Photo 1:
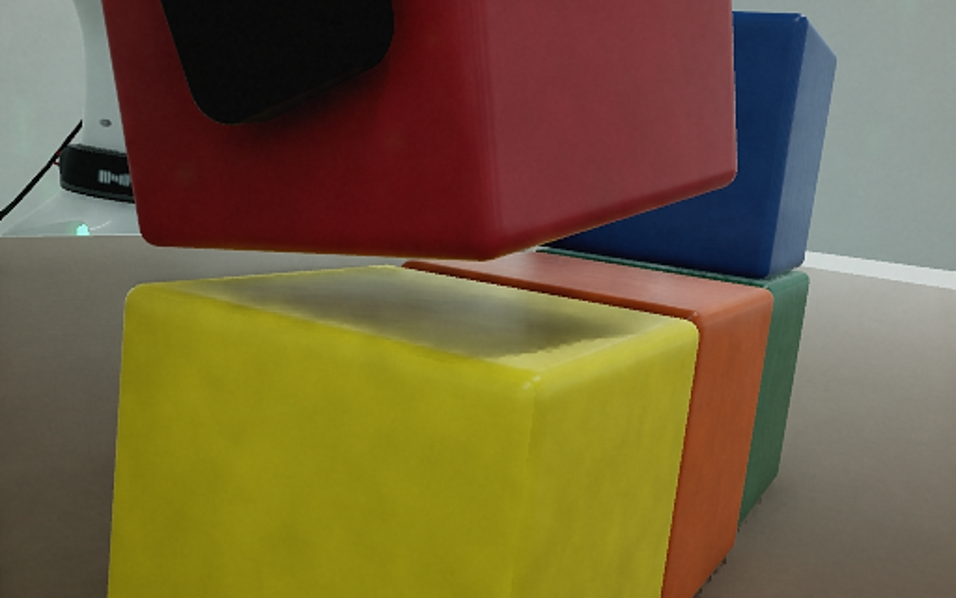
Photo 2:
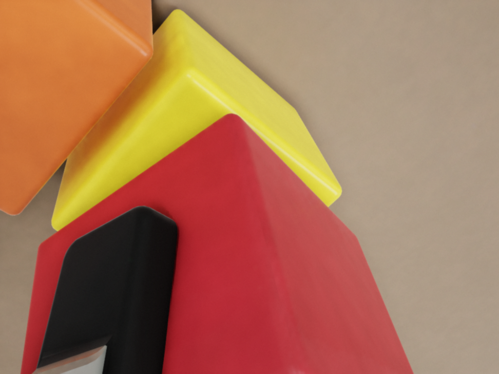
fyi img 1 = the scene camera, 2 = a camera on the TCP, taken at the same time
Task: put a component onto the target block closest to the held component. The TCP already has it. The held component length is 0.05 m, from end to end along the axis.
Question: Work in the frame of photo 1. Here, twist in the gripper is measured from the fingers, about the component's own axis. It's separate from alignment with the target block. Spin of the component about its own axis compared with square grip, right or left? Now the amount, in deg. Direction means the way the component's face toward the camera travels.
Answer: left, 6 degrees
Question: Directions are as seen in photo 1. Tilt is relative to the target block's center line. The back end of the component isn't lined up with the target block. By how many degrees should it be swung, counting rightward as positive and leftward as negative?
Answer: +12°
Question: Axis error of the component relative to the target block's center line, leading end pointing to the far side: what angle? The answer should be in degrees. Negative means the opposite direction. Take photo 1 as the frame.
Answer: +4
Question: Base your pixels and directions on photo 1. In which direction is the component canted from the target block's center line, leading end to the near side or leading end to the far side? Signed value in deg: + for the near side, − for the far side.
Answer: -4
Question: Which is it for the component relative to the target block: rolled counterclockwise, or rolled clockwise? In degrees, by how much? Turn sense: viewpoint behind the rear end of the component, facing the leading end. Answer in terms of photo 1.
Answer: clockwise, 9 degrees
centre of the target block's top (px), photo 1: x=438, y=302
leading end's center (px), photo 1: x=449, y=216
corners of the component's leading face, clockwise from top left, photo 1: x=136, y=249, x=427, y=190, x=742, y=185, x=489, y=267
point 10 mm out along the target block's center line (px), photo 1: x=447, y=217
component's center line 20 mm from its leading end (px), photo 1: x=431, y=36
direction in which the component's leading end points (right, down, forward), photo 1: [0.09, 0.97, 0.21]
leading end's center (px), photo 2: x=208, y=237
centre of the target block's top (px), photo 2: x=202, y=211
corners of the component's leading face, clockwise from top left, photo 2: x=35, y=242, x=231, y=104, x=356, y=234, x=192, y=324
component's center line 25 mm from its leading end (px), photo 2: x=224, y=342
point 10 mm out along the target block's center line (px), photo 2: x=206, y=237
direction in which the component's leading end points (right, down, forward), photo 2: [-0.18, -0.70, 0.69]
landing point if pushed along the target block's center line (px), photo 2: x=203, y=211
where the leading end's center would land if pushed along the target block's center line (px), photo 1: x=439, y=303
